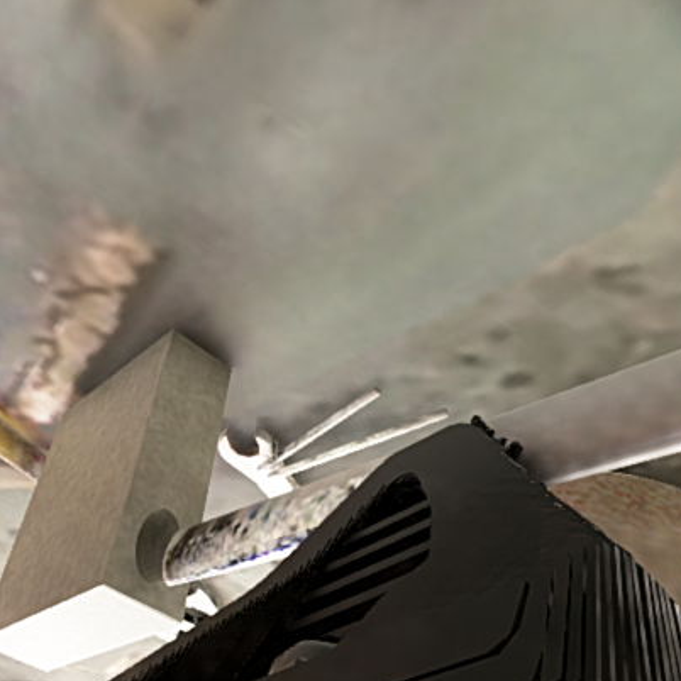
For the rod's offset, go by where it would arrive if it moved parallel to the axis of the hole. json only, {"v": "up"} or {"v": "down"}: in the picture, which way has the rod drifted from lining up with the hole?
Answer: {"v": "down"}
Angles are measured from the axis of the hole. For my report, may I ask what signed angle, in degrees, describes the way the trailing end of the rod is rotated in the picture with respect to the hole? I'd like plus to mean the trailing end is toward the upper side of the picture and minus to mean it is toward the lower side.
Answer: -3°
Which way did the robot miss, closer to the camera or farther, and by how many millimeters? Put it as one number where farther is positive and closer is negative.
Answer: +1.9 mm
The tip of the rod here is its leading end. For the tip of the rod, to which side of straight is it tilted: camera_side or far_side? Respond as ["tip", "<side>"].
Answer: ["tip", "far_side"]
